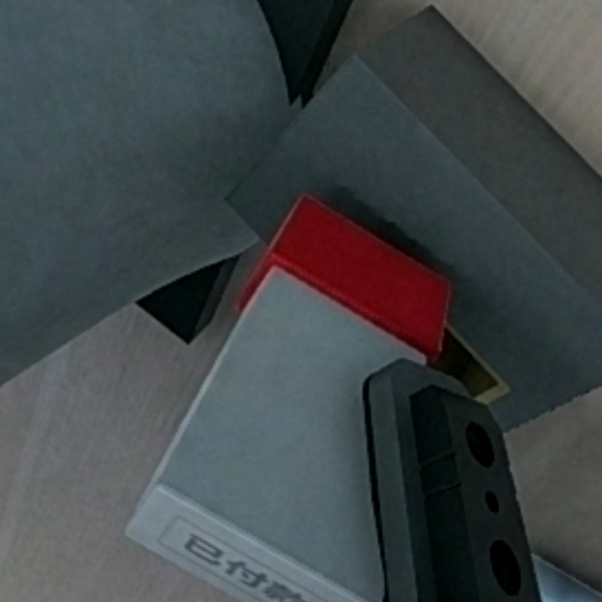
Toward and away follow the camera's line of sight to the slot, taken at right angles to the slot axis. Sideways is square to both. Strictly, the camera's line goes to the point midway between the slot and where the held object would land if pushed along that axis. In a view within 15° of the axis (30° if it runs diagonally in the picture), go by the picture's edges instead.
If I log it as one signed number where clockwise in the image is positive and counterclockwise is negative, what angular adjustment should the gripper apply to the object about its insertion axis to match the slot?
9°

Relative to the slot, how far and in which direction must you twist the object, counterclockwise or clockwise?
Twist it 9° clockwise.

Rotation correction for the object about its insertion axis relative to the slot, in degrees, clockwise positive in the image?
+9

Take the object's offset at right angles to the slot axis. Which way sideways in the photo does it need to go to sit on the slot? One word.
right

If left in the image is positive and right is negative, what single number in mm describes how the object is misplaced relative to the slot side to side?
+21 mm

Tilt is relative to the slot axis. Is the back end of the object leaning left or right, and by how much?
Right, 13°

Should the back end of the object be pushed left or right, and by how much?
Left, 13°

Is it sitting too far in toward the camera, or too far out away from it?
Too far in toward the camera

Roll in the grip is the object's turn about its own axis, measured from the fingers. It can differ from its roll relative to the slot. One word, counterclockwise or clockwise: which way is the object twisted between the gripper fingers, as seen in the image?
counterclockwise

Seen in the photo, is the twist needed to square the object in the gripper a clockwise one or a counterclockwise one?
It's a clockwise twist.
